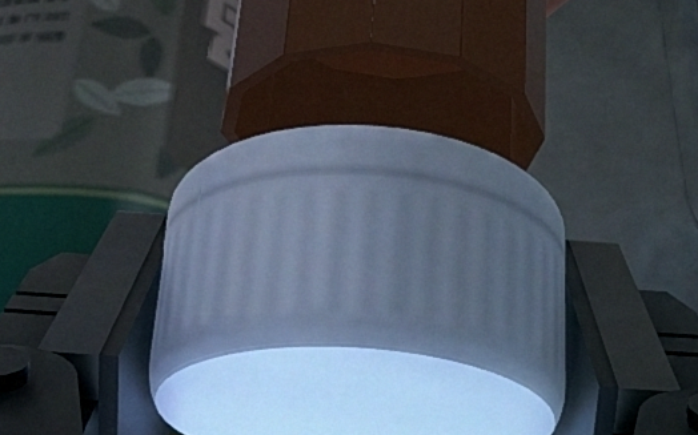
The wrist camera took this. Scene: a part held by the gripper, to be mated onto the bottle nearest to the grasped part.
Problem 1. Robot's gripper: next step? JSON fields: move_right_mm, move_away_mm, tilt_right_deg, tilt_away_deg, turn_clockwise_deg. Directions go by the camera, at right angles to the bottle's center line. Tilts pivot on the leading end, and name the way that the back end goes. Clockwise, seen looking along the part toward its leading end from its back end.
{"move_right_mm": 0.8, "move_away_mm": 0.2, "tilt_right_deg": -1, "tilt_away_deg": -2, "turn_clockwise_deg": 0}
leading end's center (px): (367, 215)
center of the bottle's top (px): (381, 135)
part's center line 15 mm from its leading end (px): (358, 358)
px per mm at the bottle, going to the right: 9.8
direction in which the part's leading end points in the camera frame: [0.05, -0.88, 0.48]
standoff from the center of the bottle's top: 9.4 mm
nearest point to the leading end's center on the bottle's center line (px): (375, 216)
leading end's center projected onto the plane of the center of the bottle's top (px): (373, 133)
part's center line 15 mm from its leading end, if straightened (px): (356, 355)
